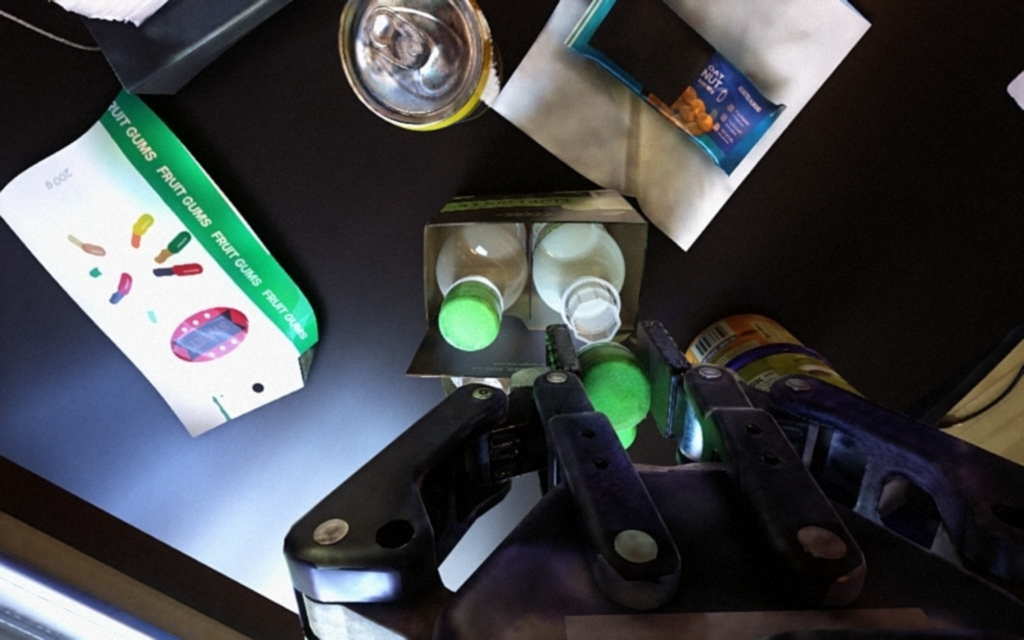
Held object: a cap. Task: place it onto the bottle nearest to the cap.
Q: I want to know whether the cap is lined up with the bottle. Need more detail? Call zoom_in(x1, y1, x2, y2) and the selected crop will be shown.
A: zoom_in(500, 250, 710, 460)
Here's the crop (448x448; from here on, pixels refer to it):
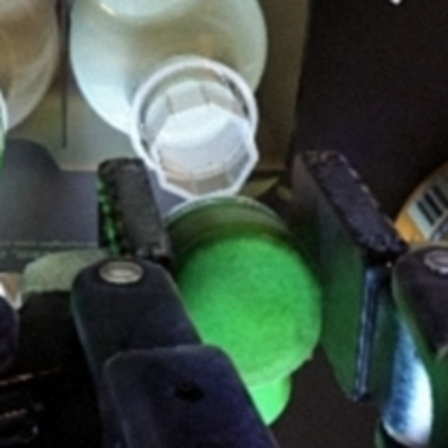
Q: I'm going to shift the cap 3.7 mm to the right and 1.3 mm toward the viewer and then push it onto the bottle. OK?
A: Not yet. Tilt the cap's tail end 5° to the left and 11° away from the viewer, pivoting on its leading end. Then make that move, and push it straight on.
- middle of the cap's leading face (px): (218, 274)
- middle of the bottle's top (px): (203, 154)
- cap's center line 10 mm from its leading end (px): (230, 294)
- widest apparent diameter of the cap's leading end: 166 px
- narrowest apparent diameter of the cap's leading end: 157 px
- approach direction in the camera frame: [0.02, -0.38, 0.92]
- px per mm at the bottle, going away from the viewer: 4.8
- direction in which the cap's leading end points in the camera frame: [0.00, -0.18, 0.98]
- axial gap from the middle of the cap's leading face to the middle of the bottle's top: 43.0 mm
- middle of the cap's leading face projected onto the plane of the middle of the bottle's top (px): (187, 165)
